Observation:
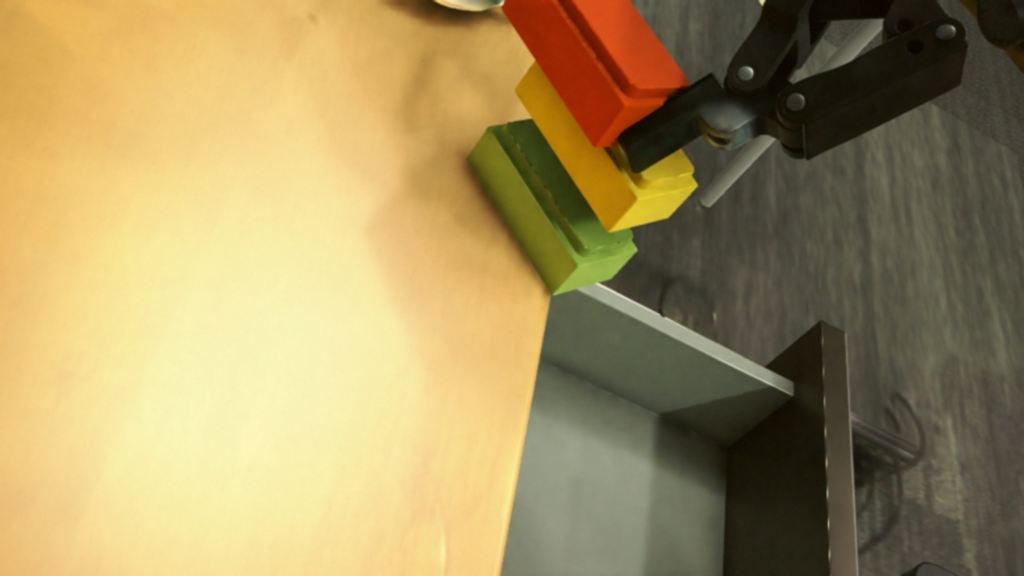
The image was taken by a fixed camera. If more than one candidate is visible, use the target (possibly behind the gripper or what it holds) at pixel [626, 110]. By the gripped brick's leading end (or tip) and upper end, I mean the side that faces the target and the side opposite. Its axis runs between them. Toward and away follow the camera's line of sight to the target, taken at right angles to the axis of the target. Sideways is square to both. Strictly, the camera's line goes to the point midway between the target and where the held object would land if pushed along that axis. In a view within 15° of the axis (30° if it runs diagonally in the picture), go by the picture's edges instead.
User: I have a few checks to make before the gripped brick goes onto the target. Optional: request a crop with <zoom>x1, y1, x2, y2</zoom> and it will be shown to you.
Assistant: <zoom>400, 0, 780, 380</zoom>
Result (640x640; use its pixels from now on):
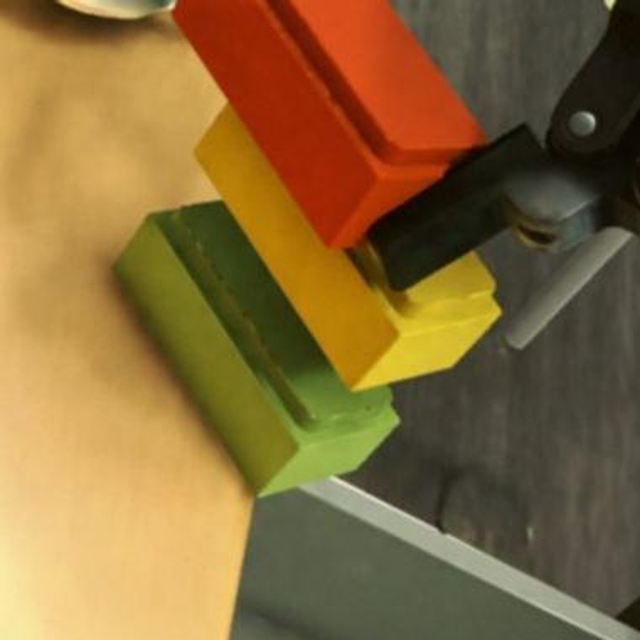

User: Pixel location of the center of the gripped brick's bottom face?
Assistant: (304, 127)

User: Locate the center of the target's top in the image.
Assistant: (381, 185)

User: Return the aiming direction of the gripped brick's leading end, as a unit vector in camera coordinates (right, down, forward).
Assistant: [-0.45, 0.61, 0.66]

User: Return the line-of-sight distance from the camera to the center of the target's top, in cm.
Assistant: 42.0 cm

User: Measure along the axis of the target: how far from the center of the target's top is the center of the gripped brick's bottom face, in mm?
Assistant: 5.9 mm

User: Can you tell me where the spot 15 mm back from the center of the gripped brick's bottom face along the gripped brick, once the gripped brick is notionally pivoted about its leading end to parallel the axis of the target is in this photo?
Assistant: (344, 74)

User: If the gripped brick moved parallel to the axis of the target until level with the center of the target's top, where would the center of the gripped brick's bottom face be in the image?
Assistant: (289, 147)

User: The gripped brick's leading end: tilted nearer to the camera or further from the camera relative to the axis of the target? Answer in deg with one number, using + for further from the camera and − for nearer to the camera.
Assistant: -2

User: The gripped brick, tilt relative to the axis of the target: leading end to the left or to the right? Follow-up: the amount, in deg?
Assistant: 3° right

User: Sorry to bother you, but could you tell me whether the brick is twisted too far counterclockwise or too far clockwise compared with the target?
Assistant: Clockwise

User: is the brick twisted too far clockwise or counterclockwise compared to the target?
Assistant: clockwise
